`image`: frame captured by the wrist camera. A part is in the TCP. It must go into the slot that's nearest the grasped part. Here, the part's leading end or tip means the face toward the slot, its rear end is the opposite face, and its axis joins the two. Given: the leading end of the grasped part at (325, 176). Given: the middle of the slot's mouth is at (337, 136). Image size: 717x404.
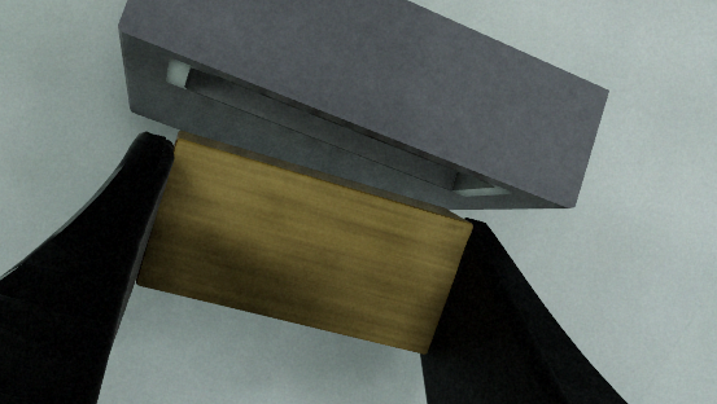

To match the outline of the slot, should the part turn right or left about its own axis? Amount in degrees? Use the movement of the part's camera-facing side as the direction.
0°
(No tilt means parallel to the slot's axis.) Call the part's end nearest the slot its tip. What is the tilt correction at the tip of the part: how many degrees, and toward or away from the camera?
14° away from the camera
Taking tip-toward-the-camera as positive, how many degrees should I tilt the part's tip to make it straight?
-14 degrees
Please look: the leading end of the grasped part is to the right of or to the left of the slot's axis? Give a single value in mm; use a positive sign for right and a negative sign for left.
0.4
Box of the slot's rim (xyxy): [183, 67, 497, 190]
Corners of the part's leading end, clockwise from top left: (178, 129), (446, 207), (475, 224), (176, 137)
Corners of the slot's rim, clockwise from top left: (190, 67), (497, 187), (452, 190), (183, 87)
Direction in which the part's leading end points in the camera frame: [0.30, -0.94, -0.15]
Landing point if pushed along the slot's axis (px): (339, 135)
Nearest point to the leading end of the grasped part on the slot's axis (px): (323, 177)
